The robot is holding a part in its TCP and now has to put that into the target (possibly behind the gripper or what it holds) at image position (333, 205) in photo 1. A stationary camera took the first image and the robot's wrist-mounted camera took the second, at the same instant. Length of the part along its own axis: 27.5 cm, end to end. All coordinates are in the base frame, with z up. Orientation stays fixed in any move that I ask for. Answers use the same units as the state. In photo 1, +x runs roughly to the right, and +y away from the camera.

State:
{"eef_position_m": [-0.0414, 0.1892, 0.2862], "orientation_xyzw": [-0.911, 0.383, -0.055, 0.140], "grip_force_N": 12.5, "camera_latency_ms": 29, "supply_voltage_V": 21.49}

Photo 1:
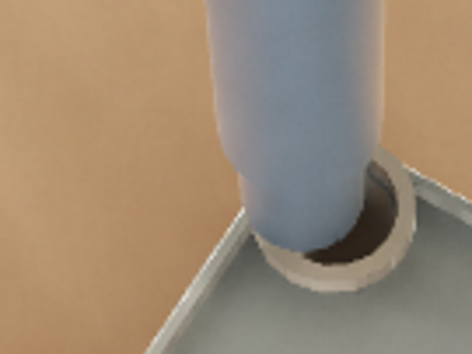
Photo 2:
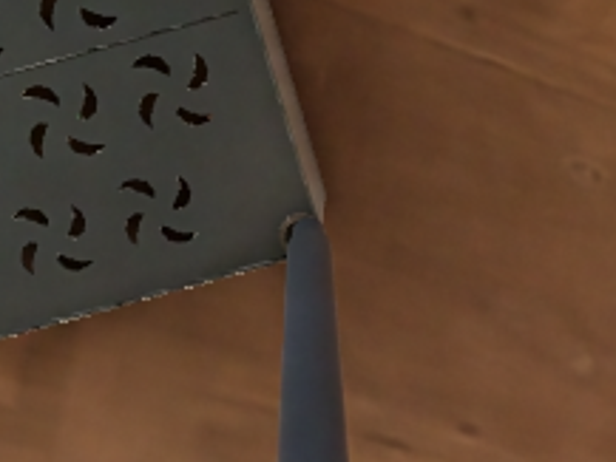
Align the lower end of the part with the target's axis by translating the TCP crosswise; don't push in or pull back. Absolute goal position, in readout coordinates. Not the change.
[-0.0383, 0.1881, 0.2862]
